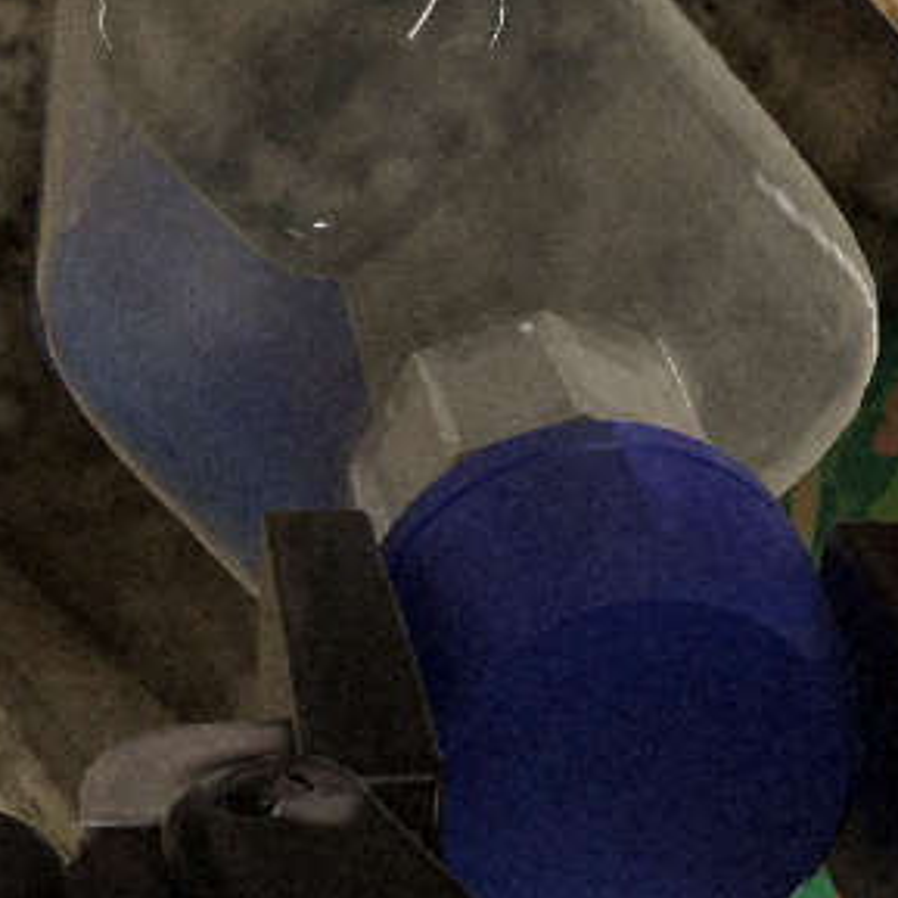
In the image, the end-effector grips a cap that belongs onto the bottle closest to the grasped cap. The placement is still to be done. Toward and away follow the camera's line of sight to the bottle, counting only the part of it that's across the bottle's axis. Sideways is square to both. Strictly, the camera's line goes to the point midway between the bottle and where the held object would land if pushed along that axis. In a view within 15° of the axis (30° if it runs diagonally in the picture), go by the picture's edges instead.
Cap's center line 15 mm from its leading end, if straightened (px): x=624, y=737
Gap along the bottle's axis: 2.2 mm
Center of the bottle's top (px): x=562, y=571
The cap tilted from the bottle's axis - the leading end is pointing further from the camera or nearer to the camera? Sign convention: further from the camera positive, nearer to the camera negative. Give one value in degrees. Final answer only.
+1
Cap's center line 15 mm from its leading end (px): x=623, y=735
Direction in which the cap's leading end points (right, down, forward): [-0.03, -0.35, 0.94]
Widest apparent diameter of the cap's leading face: 471 px
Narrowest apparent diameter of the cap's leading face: 410 px
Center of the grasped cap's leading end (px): x=580, y=631
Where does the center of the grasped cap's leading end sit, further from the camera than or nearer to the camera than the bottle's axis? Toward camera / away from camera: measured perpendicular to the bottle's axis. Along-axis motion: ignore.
Further
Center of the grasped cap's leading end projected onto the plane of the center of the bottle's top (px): x=574, y=617
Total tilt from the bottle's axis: 1 deg
